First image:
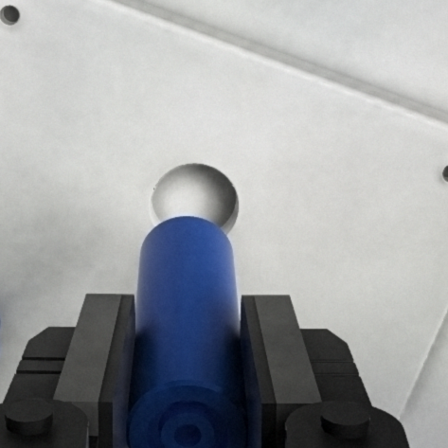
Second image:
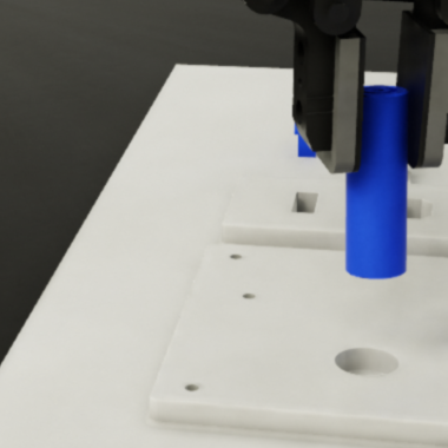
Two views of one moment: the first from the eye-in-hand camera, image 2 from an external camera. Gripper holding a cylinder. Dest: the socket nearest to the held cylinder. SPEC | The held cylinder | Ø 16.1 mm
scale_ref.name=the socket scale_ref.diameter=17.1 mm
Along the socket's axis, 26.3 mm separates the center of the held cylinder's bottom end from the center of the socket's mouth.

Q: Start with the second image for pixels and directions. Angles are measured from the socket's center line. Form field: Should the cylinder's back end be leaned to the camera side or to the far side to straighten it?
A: The back end should be leaned 7° to the camera side.
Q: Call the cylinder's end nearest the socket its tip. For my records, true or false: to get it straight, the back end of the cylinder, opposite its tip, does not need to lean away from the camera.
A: True
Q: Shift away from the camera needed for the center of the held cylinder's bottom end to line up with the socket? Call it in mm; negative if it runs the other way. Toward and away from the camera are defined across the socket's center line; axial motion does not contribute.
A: -1.4
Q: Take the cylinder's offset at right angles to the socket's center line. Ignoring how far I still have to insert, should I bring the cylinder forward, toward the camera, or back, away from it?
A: I should bring it forward.
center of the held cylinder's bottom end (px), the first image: (186, 257)
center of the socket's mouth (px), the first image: (194, 206)
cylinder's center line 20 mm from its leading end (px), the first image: (187, 317)
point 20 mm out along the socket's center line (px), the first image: (195, 240)
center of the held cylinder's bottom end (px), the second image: (375, 271)
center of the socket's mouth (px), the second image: (367, 361)
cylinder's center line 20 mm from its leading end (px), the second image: (376, 198)
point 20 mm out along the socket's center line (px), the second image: (370, 294)
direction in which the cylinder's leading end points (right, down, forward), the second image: [0.04, 0.97, 0.25]
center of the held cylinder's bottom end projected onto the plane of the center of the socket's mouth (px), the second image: (371, 359)
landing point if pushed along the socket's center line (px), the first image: (185, 211)
